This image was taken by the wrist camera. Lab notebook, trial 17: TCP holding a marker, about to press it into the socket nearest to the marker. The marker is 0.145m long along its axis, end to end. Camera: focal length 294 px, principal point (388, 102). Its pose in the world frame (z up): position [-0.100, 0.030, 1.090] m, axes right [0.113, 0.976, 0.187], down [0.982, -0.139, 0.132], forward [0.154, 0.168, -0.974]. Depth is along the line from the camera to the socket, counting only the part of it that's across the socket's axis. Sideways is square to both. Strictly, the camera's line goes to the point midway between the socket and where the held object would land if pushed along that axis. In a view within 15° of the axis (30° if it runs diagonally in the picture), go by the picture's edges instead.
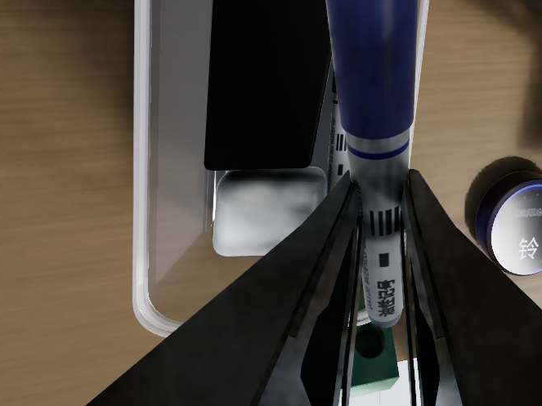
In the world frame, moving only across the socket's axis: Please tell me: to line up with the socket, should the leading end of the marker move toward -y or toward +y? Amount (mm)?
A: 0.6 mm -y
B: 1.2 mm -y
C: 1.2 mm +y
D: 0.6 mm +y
C
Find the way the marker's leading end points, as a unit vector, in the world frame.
[0.92, -0.01, -0.39]
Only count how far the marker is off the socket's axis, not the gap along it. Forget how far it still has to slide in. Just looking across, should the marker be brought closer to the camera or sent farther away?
farther away
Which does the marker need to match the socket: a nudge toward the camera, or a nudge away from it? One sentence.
It needs a nudge away from the camera.
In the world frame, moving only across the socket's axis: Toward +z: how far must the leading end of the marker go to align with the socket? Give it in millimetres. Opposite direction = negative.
-2.7
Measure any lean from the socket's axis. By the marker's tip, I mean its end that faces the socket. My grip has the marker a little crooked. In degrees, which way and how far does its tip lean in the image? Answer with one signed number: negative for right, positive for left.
-12°
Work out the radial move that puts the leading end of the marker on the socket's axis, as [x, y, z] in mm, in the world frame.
[-1.3, 1.2, -2.7]
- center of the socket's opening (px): (369, 340)
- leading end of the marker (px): (384, 311)
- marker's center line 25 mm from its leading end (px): (383, 281)
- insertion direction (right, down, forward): [-0.18, 0.79, 0.58]
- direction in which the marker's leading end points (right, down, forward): [0.02, 0.86, 0.52]
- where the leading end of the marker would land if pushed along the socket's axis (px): (368, 347)
